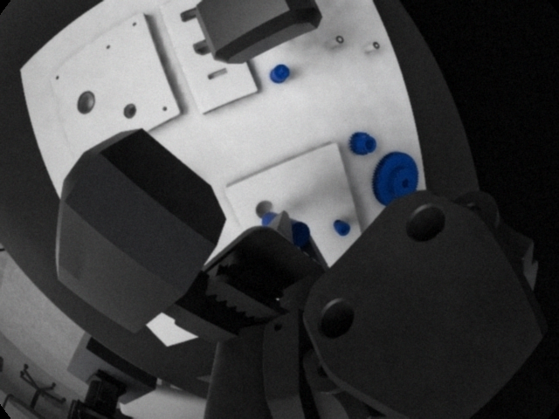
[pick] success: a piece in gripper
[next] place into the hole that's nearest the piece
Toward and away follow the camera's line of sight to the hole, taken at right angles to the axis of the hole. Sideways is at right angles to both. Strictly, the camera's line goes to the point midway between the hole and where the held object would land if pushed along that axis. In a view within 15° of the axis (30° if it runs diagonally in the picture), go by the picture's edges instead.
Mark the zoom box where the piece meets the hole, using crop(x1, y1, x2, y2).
crop(240, 180, 350, 290)
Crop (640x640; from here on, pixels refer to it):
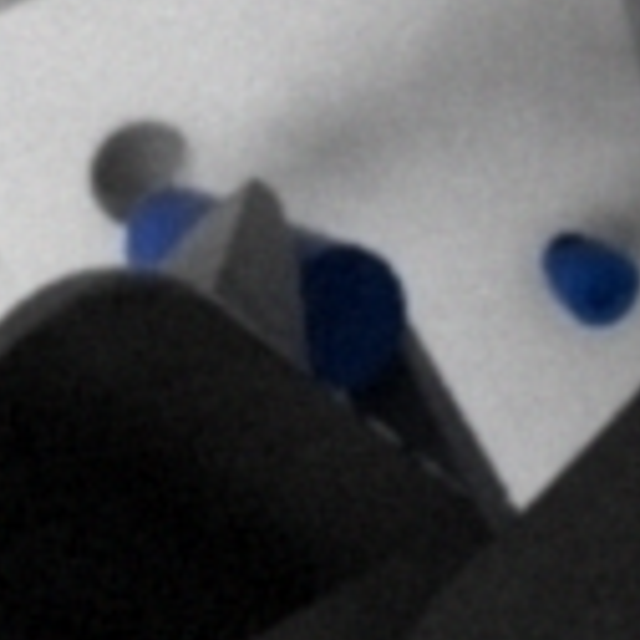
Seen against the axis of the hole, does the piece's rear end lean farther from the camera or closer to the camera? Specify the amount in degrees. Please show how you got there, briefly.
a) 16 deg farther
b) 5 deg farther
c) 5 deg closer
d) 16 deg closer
Leading end at [179, 244]
30 mm back along its center line: [268, 286]
If it were straight, that would be at [226, 335]
The difference has a component of 20.0 px closer to the camera
At about 7.59 px/mm, that's 20.0 / 7.59 = 2.6 mm
Its rear end leans asin(2.6 / 30) = 5° that way, so its leading end points farther from the camera
So: c
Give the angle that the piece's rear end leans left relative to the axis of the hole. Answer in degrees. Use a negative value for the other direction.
-13
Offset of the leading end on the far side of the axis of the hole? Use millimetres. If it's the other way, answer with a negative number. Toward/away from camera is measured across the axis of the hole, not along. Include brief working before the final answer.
Leading end at [179, 244], hole at [147, 175]
Gap along the axis ≈ 18.4 mm
Pushed straight in, it lands at [157, 201]
Its miss has a component of 27.2 px farther from the camera
Scale that way ≈ 6.27 px/mm
Offset = 27.2 / 6.27 = 4.3 mm
So: 4.3
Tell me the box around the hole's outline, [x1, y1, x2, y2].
[91, 120, 202, 228]
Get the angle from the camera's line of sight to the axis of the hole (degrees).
20 deg
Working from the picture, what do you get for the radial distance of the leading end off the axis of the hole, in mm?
4.3 mm
